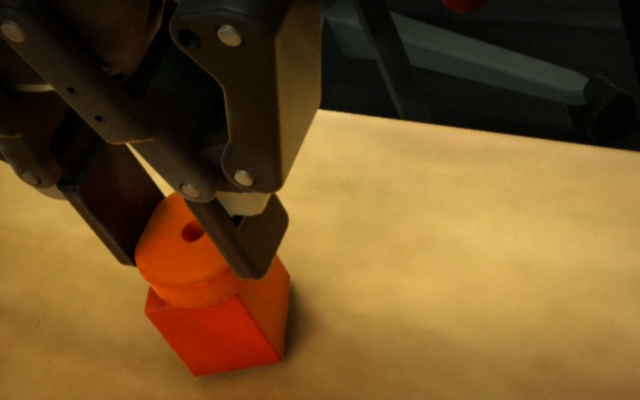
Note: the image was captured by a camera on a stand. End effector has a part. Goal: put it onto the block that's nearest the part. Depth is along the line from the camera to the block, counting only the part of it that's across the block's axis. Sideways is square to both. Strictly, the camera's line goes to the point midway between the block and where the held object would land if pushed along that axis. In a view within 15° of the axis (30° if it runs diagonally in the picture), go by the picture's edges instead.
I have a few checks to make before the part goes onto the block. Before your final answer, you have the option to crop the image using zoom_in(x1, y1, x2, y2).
zoom_in(0, 120, 280, 400)
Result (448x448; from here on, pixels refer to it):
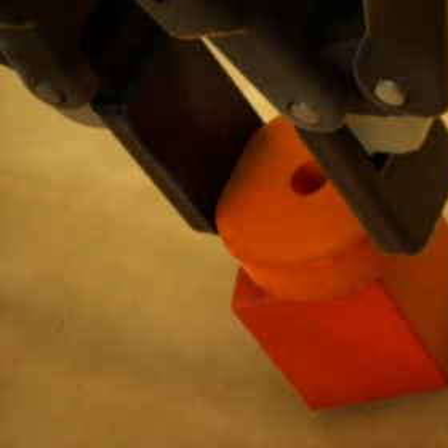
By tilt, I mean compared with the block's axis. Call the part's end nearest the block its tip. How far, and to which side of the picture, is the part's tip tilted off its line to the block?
3° to the right
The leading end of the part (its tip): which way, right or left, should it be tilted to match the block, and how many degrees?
Left, 3°
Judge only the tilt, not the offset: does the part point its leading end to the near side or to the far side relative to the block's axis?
Far side
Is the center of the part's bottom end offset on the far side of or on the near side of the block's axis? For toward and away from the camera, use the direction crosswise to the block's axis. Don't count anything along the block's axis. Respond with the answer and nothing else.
Near side
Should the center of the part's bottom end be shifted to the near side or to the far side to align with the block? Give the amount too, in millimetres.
Far side, 3.6 mm
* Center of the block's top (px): (314, 219)
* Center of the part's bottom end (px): (337, 211)
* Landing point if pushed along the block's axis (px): (341, 217)
